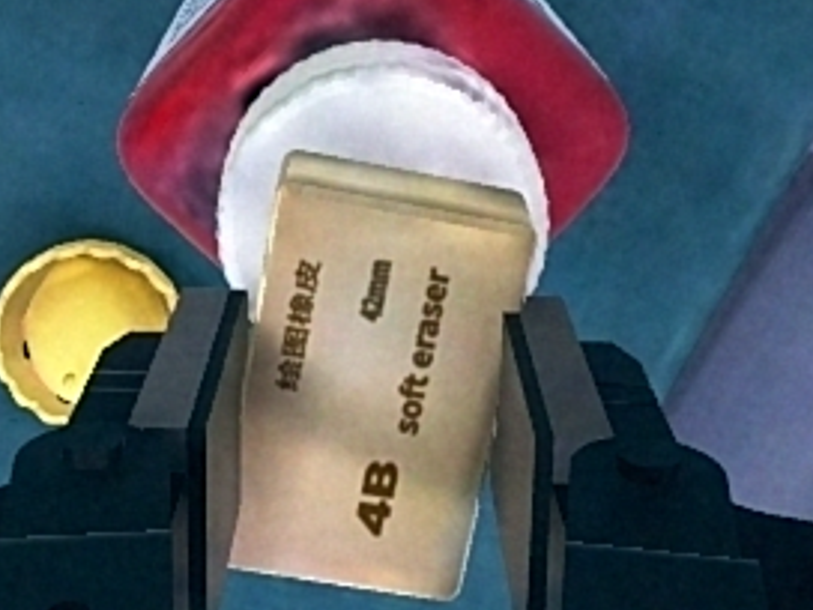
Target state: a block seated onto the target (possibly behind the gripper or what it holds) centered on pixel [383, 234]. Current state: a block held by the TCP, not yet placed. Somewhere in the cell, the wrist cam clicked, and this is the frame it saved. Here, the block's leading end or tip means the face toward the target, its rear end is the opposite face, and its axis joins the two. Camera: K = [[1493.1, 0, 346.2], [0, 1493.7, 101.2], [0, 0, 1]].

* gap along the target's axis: 12.8 mm
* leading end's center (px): (371, 353)

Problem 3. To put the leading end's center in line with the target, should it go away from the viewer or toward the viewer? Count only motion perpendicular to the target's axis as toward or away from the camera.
toward
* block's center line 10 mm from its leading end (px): (371, 392)
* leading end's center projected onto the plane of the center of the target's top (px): (368, 310)
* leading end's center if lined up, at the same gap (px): (387, 272)
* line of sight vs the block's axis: 24°

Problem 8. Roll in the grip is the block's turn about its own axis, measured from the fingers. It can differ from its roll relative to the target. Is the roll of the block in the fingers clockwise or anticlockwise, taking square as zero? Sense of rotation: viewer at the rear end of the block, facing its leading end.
clockwise

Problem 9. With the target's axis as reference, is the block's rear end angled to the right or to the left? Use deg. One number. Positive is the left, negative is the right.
2
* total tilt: 2°
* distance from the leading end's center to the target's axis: 9.8 mm
